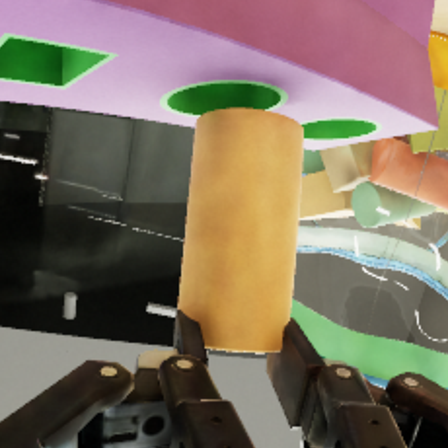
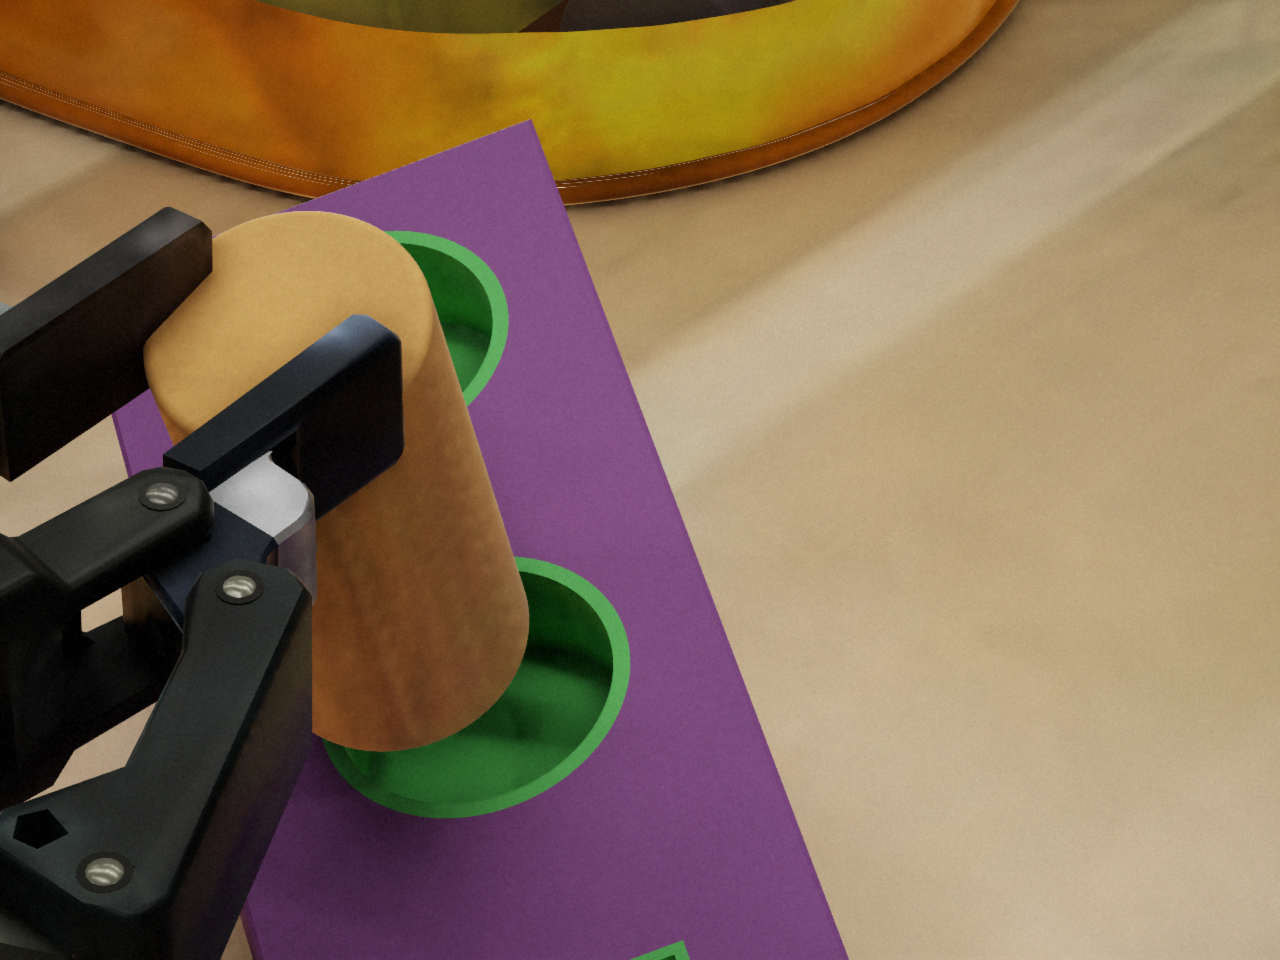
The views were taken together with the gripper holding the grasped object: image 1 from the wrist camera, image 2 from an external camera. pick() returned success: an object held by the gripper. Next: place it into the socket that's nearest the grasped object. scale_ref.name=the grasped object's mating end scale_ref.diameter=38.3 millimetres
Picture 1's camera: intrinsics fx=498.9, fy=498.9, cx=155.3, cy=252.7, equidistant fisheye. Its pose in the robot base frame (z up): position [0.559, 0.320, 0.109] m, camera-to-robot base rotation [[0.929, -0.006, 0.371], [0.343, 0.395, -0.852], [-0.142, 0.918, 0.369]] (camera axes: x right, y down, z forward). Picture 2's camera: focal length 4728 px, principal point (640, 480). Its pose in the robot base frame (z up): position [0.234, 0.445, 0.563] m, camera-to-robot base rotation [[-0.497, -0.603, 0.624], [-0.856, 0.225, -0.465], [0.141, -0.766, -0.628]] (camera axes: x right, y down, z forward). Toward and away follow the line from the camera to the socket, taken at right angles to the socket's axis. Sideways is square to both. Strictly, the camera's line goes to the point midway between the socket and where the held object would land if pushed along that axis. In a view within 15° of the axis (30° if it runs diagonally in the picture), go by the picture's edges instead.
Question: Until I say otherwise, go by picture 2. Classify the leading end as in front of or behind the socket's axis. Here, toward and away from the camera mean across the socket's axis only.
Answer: Behind

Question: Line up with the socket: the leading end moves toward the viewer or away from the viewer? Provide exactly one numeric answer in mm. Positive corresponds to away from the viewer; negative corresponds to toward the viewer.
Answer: -5

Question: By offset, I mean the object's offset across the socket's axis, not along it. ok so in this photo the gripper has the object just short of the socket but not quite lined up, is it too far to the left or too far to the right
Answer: too far to the left
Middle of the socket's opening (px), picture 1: (224, 101)
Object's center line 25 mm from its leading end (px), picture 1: (245, 195)
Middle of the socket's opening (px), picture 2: (473, 684)

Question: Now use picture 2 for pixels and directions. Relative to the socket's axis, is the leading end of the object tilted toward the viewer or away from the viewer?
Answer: Away

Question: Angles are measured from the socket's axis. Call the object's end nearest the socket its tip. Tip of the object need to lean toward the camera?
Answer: Yes

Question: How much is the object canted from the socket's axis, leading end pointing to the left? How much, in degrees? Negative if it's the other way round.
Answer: 2

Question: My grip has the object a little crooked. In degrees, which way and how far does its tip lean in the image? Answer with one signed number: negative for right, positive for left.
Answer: 2°
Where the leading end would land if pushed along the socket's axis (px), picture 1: (248, 98)
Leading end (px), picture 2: (398, 636)
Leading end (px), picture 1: (250, 125)
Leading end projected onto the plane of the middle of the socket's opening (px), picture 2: (416, 678)
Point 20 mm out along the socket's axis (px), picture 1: (227, 155)

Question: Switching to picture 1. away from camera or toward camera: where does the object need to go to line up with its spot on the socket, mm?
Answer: away from camera, 2 mm

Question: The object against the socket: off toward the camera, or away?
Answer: toward the camera
